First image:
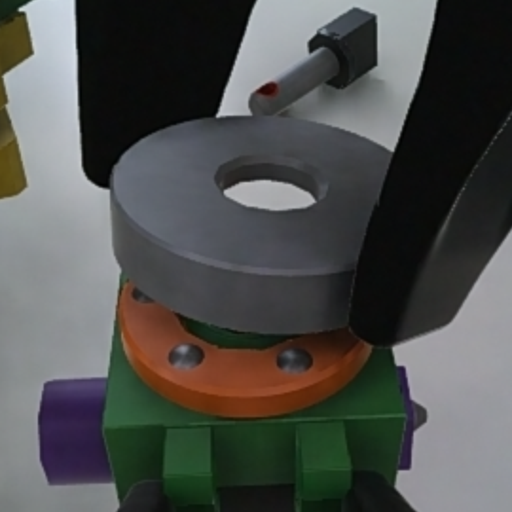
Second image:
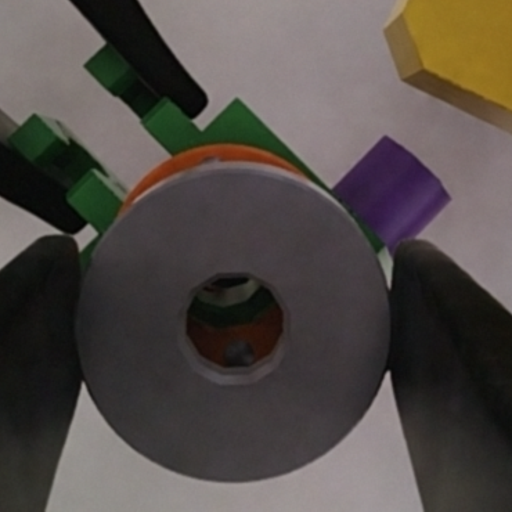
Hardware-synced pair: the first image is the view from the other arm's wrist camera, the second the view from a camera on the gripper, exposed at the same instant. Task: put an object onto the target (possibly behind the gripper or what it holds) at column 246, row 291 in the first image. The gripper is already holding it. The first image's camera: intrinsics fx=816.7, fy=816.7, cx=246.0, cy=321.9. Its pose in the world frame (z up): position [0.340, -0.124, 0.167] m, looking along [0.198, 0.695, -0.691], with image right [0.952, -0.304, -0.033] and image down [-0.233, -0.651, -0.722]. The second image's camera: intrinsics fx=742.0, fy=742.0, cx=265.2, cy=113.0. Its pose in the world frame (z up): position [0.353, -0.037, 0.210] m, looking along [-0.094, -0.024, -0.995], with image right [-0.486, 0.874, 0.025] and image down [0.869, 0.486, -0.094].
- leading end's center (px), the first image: x=265, y=241
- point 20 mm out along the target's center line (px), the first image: x=241, y=182
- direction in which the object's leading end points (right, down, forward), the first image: [-0.06, 0.79, 0.61]
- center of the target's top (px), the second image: x=225, y=262
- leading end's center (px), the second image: x=235, y=306
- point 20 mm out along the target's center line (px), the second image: x=221, y=277
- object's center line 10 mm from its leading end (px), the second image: x=234, y=327
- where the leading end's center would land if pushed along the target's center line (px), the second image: x=236, y=301
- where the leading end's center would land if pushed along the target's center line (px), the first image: x=266, y=266
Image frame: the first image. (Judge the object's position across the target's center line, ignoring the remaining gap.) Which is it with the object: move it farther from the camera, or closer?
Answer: Move it closer to the camera, 6 mm.
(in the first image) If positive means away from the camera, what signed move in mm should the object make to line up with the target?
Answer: -6 mm
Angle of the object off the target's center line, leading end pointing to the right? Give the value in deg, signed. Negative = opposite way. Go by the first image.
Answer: -5.6
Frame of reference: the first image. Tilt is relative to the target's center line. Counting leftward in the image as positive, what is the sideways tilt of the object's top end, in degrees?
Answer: -5.6°
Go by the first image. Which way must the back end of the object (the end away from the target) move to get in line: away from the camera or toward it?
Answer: Toward it
